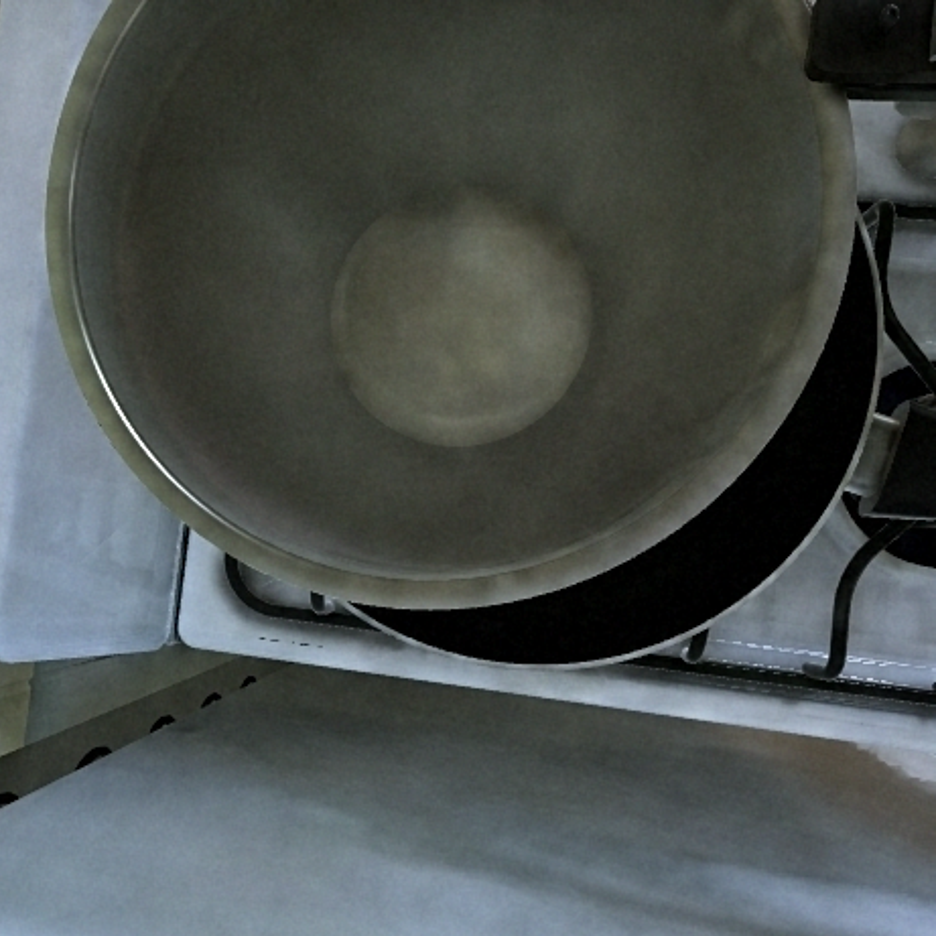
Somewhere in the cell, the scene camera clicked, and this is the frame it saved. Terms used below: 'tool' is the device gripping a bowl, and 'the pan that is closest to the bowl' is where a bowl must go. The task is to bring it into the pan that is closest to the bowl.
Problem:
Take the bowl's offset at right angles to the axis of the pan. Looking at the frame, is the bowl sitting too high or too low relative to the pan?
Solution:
Too high

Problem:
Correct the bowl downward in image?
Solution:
Yes

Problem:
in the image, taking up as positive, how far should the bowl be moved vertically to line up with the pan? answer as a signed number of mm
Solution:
-8 mm

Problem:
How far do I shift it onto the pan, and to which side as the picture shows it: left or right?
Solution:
30 mm to the right
